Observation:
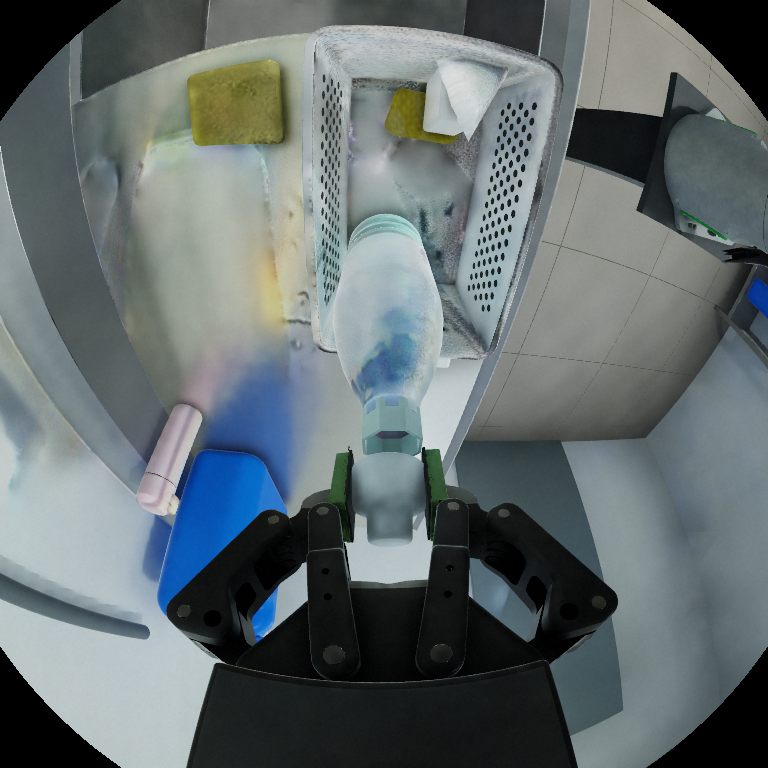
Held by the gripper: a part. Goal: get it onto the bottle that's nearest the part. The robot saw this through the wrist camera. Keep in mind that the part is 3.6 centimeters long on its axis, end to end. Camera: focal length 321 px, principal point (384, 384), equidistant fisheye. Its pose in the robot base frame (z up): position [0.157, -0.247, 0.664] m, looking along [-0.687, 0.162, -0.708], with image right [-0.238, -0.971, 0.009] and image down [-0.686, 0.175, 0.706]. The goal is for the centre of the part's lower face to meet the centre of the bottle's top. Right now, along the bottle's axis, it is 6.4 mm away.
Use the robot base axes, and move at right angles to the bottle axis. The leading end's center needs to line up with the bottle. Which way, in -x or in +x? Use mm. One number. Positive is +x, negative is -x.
8.8
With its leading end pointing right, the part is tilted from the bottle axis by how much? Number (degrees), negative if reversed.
0
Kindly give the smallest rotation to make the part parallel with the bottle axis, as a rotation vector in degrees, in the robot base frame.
[1, 3, 0]
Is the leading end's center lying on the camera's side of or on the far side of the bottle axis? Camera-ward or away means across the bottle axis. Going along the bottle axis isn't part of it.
Far side
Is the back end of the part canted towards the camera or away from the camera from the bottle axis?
Away
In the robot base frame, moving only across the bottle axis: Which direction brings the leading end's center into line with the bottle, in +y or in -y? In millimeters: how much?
-y, 3.9 mm
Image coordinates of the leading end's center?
(388, 469)
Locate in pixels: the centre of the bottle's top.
(392, 446)
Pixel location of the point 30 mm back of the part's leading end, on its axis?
(389, 530)
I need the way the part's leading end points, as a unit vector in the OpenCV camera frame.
[-0.01, -0.74, 0.67]
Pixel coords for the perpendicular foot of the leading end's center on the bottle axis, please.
(392, 458)
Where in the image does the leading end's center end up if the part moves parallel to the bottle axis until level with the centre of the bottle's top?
(388, 457)
